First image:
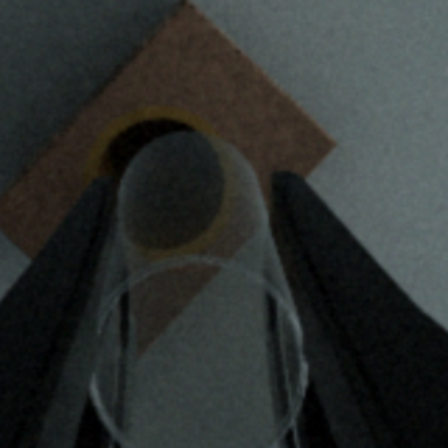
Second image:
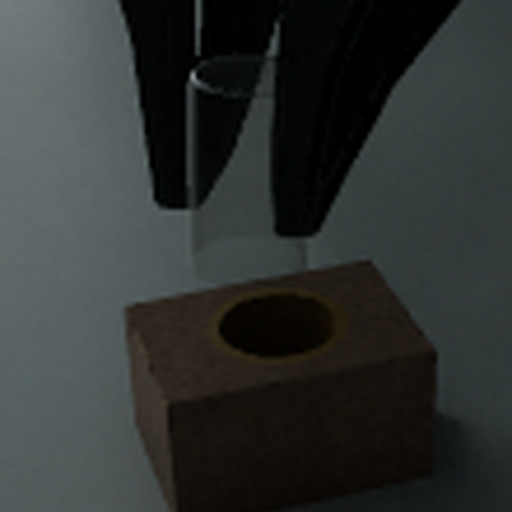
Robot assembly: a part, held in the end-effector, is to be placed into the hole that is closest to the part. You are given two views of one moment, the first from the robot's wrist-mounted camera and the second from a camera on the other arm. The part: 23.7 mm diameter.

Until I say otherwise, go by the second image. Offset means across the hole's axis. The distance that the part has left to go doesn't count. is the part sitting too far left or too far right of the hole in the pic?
too far left

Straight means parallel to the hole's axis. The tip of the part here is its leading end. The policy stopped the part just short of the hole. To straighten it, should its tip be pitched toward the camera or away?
Its tip should be pitched away from the camera.

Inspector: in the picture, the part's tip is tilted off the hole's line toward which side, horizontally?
Left

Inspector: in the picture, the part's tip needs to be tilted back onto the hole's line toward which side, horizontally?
Right

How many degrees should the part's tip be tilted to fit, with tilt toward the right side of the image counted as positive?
2°

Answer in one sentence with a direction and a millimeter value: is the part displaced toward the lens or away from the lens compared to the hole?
It is displaced 1.2 mm away from the lens.

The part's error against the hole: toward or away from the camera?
Away
